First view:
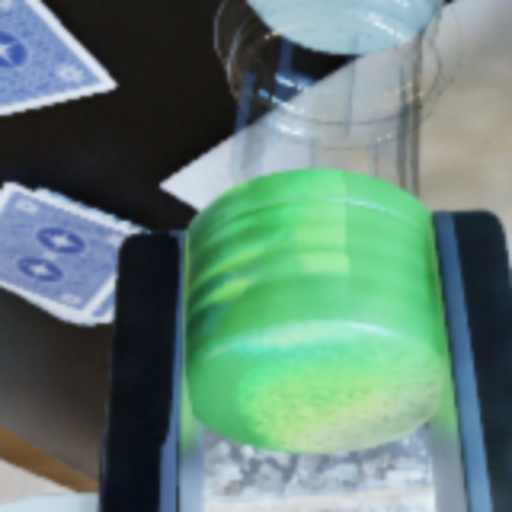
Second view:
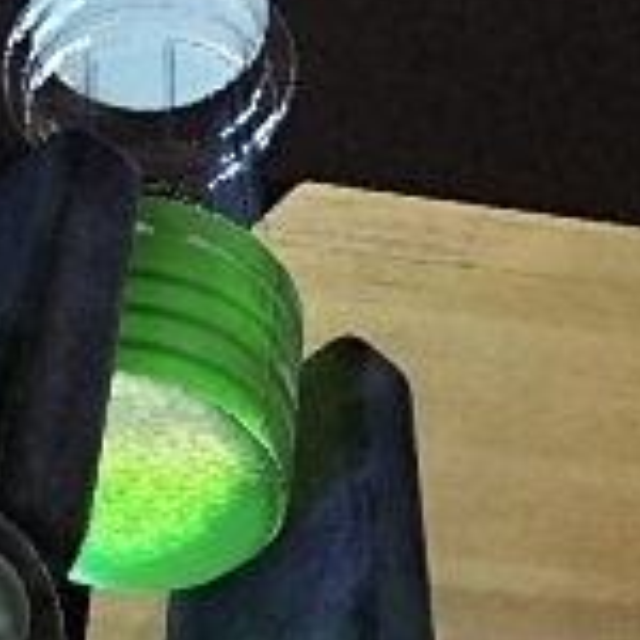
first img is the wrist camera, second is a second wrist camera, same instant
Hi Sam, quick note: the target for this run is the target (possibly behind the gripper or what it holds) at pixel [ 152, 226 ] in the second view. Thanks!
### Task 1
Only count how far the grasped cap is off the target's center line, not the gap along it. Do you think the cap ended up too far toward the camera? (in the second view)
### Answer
No
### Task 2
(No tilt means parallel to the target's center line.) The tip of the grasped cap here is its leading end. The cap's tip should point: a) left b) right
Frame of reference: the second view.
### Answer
a
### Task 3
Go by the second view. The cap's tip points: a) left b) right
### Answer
b
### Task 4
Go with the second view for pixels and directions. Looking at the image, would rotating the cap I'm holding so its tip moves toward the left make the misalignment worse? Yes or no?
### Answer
No
